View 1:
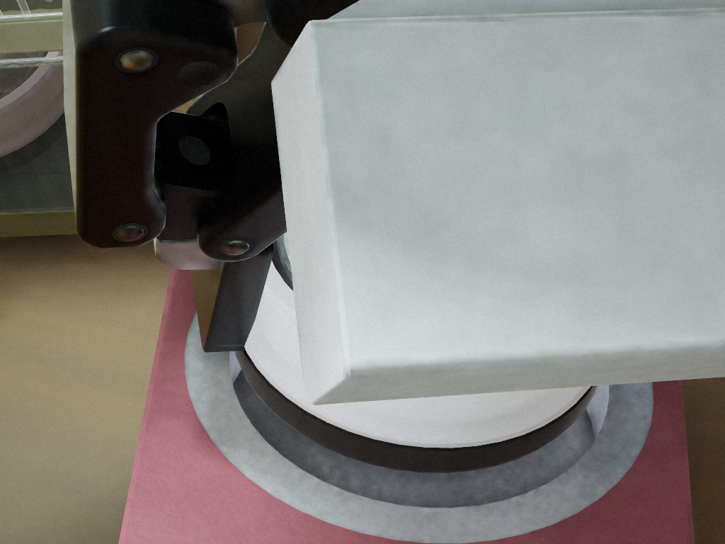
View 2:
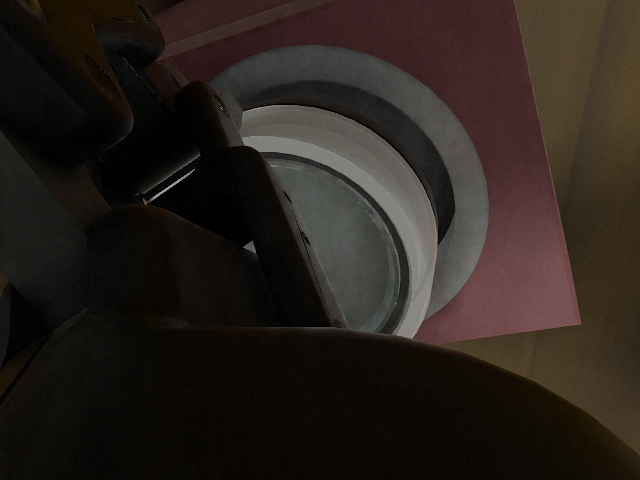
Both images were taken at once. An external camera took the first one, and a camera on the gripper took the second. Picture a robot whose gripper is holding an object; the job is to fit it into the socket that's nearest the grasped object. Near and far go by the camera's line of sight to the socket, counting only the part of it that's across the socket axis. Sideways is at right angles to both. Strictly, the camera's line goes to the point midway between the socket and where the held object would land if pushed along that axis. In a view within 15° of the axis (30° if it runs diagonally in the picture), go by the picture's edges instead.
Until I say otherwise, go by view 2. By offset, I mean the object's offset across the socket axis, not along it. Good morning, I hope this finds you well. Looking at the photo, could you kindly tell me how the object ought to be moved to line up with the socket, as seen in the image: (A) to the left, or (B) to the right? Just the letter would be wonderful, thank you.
B
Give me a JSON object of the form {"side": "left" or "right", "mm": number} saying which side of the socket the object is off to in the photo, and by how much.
{"side": "left", "mm": 1.8}
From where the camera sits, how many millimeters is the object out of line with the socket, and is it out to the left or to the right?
1.8 mm, to the left
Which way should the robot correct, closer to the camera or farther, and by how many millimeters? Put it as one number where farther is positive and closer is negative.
-3.4 mm
